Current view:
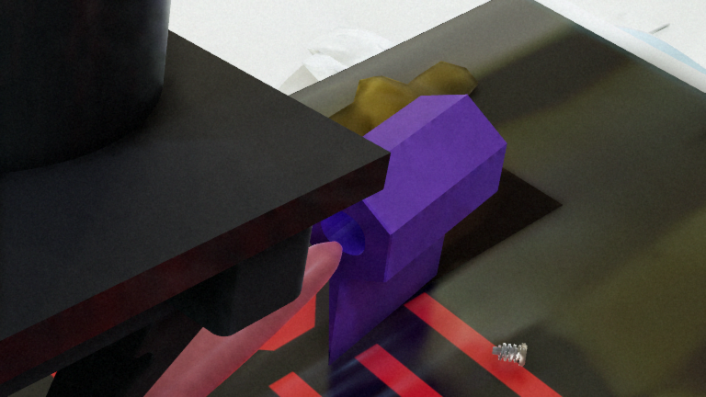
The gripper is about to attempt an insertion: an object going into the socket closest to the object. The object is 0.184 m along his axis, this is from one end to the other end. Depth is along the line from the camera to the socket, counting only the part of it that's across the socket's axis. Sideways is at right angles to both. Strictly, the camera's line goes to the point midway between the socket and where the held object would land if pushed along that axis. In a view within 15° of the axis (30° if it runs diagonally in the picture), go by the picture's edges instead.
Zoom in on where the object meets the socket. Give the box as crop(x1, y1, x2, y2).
crop(280, 190, 390, 300)
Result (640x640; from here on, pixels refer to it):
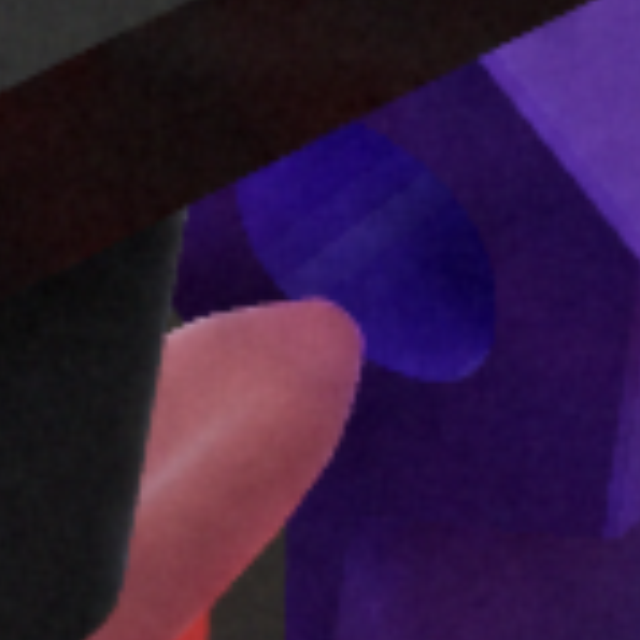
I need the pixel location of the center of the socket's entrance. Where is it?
[364, 241]
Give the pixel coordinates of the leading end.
[336, 327]
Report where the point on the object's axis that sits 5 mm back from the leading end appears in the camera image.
[244, 405]
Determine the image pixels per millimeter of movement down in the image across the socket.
27.3
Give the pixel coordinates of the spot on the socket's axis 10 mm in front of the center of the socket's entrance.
[186, 376]
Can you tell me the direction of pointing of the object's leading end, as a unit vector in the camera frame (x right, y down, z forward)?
[0.65, -0.54, 0.54]
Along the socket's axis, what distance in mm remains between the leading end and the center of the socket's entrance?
5 mm
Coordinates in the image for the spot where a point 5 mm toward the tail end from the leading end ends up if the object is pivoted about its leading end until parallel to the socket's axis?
[246, 396]
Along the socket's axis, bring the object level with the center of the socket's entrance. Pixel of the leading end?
[432, 253]
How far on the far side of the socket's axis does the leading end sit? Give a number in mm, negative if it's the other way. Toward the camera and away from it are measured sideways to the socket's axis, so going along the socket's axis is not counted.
-3
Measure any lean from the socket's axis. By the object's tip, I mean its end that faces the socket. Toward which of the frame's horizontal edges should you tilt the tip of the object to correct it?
Toward the bottom edge
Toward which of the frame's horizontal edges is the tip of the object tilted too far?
Toward the top edge
